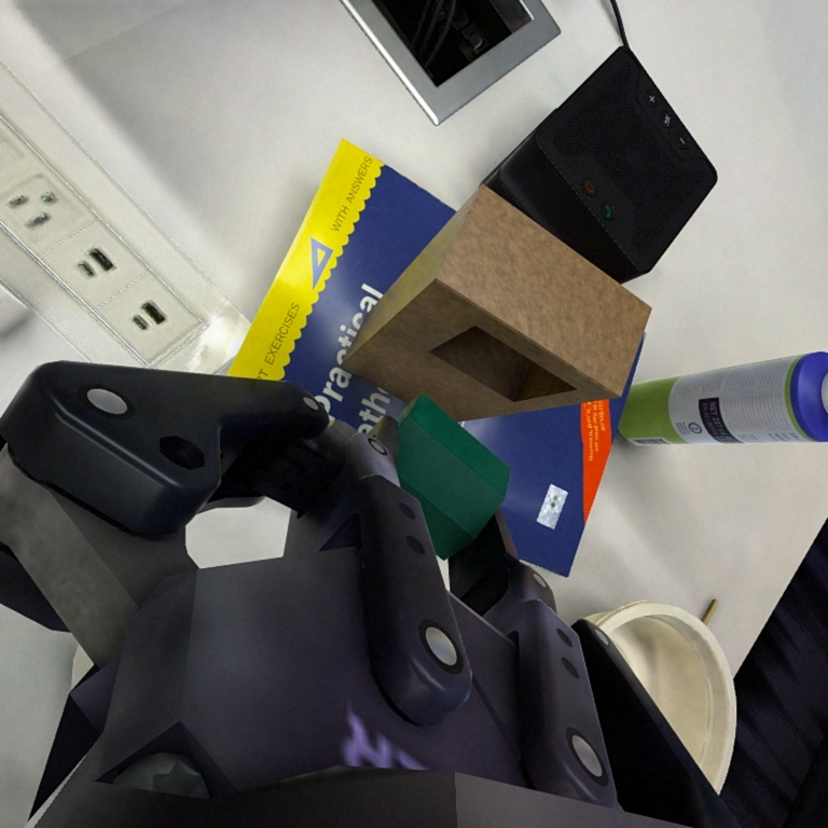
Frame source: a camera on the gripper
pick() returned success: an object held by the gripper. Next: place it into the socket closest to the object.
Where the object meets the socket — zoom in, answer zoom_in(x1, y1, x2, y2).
zoom_in(310, 200, 630, 520)
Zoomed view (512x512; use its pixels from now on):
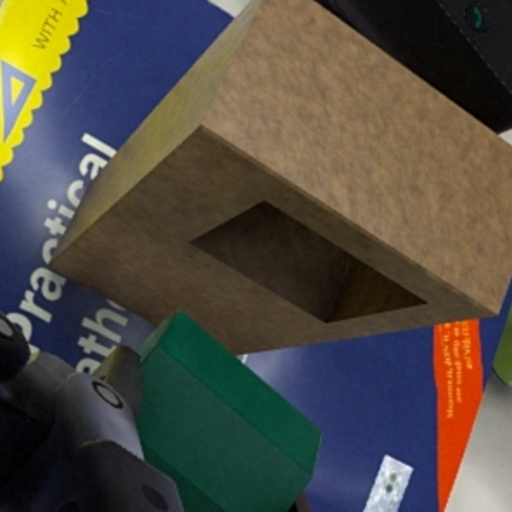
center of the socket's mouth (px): [299, 270]
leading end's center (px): [241, 373]
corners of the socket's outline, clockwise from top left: [188, 242], [264, 199], [429, 303], [325, 323]
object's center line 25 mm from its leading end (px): [170, 463]
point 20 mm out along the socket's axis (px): [265, 349]
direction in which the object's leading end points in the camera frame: [0.62, -0.76, 0.20]
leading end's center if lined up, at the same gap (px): [253, 377]
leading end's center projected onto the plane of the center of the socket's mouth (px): [287, 267]

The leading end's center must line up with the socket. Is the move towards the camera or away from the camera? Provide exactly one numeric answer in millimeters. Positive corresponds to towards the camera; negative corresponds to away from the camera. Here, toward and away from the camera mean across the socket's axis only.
1

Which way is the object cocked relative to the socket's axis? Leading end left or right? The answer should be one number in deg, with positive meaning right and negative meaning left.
14

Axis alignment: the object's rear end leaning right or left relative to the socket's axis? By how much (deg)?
left, 14 deg

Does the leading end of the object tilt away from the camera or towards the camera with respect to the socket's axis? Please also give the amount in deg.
0 deg

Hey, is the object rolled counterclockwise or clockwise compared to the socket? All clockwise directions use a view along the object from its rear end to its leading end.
counterclockwise

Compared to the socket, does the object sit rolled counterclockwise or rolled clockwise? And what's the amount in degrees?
counterclockwise, 8 deg

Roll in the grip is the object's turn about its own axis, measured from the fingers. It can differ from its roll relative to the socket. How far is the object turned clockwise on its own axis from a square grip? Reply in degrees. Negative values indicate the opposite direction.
-3
